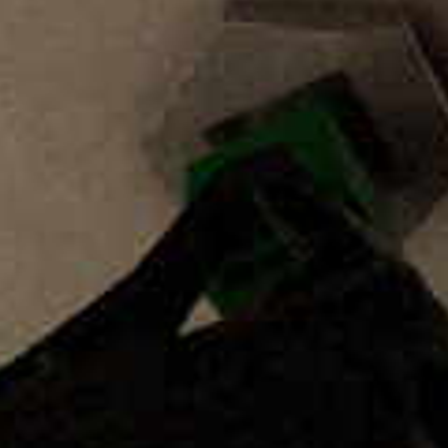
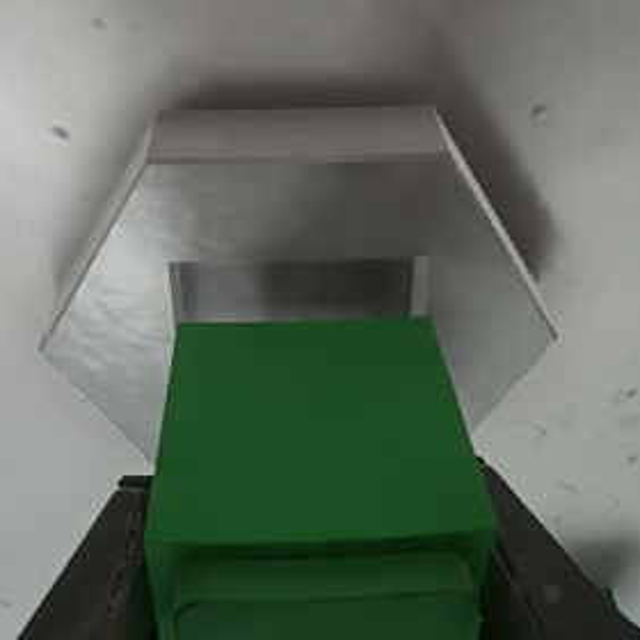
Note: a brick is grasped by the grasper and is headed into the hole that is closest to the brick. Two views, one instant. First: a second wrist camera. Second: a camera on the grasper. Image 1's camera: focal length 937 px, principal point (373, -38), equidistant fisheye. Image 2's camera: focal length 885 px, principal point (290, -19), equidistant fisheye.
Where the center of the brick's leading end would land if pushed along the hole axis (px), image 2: (303, 380)
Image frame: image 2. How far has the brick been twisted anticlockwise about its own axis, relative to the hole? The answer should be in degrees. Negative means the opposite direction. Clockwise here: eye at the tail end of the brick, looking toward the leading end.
0
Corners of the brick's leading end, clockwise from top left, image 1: (184, 165), (321, 95), (386, 208), (258, 272)
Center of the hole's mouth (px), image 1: (306, 159)
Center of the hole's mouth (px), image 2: (300, 357)
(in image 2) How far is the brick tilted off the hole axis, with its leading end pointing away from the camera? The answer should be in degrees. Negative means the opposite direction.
7
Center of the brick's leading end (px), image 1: (288, 188)
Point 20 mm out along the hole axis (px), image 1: (307, 214)
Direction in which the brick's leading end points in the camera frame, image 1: [-0.19, -0.30, 0.93]
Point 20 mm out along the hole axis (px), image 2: (305, 465)
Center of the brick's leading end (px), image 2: (304, 417)
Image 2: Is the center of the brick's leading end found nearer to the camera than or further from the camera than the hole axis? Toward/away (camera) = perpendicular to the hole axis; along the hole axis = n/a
Further
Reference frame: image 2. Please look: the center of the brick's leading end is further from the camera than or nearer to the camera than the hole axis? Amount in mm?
Further, 4.6 mm
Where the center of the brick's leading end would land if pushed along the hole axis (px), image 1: (288, 169)
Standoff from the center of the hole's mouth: 7.4 mm
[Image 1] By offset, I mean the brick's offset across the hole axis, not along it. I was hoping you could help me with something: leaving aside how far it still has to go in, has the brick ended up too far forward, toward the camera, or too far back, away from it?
back
